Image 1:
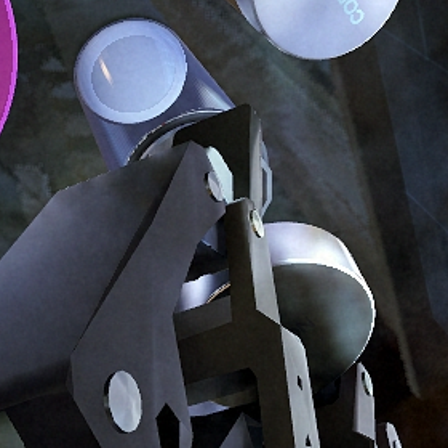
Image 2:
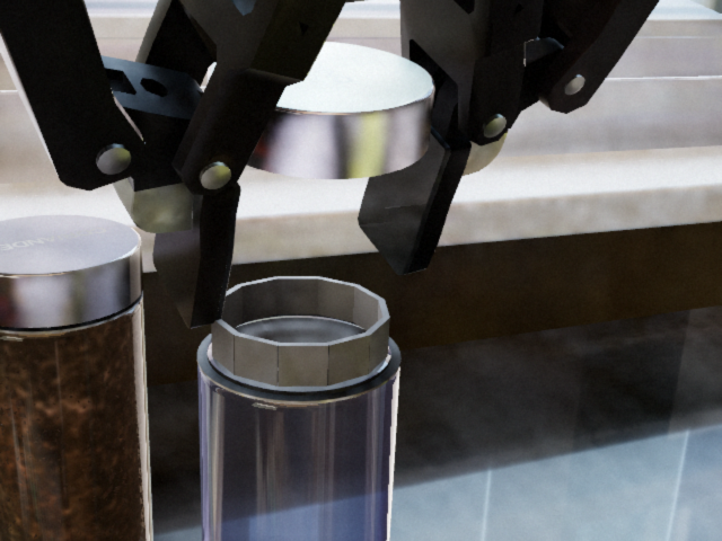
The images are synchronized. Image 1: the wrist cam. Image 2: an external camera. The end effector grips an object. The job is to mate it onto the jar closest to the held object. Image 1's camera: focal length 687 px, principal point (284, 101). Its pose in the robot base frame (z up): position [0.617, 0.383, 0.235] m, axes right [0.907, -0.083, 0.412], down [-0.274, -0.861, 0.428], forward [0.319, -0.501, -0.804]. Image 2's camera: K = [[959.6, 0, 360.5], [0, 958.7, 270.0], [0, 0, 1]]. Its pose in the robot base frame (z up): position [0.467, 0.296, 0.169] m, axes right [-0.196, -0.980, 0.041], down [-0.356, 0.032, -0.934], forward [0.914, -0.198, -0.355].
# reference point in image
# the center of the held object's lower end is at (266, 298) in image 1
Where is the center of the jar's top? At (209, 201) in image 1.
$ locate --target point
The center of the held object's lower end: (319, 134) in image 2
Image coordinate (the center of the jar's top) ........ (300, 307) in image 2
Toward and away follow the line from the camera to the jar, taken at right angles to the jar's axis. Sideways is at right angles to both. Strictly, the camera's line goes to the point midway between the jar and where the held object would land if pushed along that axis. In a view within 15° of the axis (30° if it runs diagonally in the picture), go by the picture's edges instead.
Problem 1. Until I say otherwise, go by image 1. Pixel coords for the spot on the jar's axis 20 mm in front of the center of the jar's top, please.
(235, 245)

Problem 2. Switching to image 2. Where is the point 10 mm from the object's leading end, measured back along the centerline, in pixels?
(321, 85)

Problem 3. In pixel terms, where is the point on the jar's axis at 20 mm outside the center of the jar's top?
(302, 216)

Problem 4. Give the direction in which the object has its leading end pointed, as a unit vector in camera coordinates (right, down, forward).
[-0.07, 0.87, 0.49]

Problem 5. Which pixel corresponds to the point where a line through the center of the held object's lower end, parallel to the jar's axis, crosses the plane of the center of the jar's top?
(314, 305)

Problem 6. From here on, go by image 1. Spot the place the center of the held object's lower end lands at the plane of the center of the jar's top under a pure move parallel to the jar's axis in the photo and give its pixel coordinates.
(213, 209)

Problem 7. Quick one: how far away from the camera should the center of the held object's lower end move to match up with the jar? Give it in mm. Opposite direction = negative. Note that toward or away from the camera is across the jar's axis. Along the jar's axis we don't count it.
-3.2

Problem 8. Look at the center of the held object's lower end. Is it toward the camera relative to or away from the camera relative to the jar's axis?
away

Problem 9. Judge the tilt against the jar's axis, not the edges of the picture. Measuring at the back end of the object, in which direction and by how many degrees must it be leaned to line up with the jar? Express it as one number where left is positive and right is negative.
-8.6°
